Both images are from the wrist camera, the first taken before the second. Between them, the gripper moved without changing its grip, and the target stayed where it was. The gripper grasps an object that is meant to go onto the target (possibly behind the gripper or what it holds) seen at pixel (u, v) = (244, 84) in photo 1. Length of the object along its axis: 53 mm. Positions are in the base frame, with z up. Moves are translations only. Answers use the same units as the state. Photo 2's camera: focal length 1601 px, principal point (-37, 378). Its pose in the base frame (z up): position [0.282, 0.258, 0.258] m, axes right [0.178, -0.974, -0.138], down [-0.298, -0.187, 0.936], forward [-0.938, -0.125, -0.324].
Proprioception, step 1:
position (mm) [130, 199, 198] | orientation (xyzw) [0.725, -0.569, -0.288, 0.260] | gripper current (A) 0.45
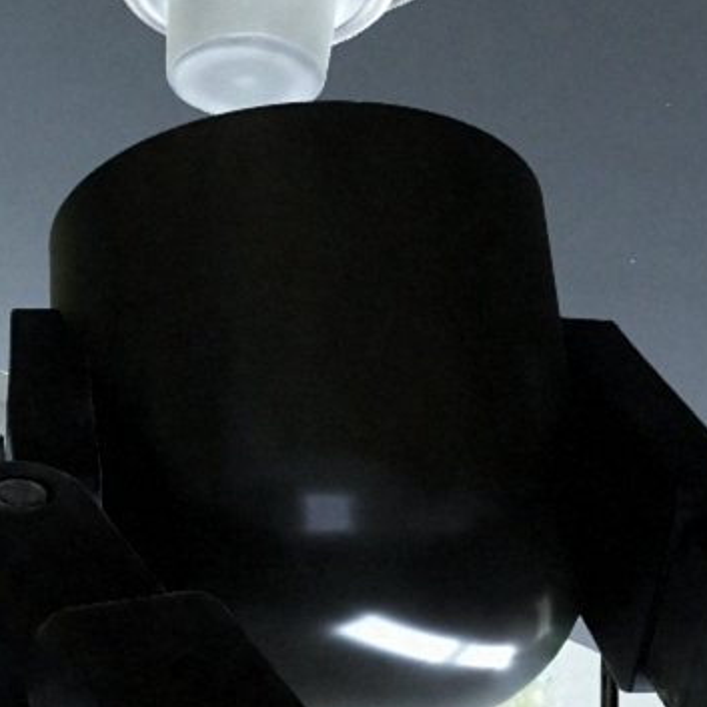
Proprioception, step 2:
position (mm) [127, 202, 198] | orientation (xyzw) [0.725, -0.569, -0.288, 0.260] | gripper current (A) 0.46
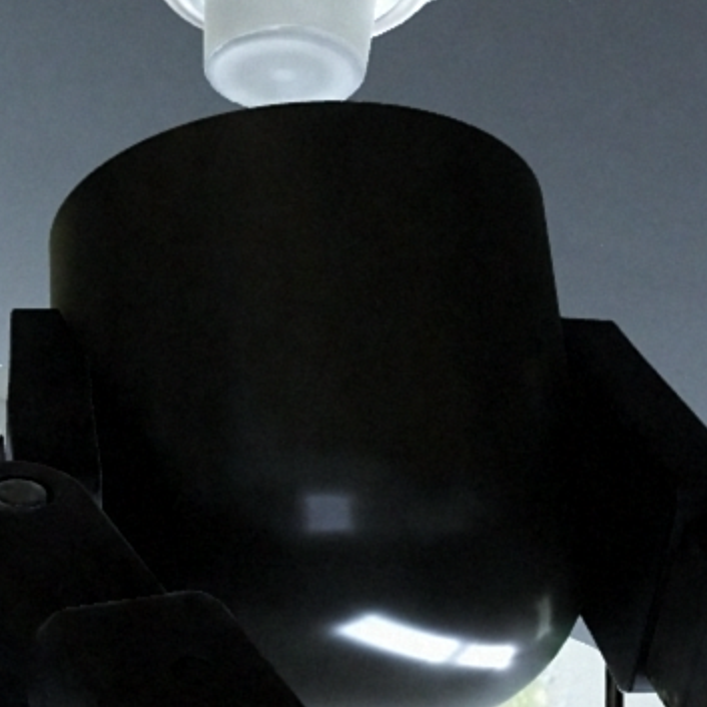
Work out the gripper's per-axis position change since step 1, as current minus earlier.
[-3, 3, 0]

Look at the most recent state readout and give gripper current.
0.46 A

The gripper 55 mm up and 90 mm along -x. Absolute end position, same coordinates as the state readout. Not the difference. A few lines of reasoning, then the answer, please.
Now at [127, 202, 198]
Move by [-90, 0, 55]
x: 127 - 90 = 37
y: 202 + 0 = 202
z: 198 + 55 = 253
So: [37, 202, 253]
